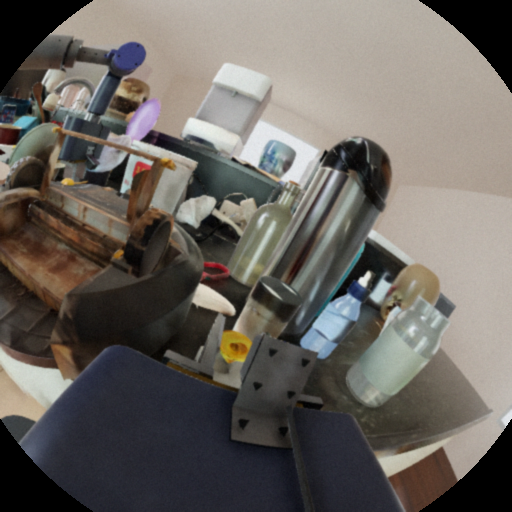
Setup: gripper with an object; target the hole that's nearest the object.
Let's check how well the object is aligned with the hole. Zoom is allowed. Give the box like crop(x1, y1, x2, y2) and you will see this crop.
crop(150, 300, 250, 400)
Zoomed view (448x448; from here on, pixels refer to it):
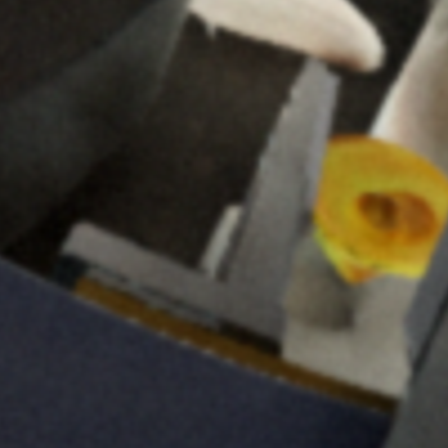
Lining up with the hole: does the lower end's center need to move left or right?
left
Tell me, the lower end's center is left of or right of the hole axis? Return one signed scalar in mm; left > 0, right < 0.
-3.3
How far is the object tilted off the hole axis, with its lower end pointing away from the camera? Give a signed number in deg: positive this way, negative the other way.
-1
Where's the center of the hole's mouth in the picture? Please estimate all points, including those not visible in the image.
[317, 283]
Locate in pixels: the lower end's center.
[356, 251]
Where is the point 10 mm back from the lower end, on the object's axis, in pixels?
[375, 222]
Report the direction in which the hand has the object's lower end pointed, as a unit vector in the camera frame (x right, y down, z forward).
[-0.44, 0.85, 0.28]
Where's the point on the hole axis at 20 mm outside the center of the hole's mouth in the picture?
[351, 230]
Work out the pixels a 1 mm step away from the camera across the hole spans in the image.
3.2
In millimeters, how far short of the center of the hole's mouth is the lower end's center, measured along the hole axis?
19.2 mm
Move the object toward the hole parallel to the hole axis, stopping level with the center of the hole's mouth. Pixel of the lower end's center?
[323, 301]
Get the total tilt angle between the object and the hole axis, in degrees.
1
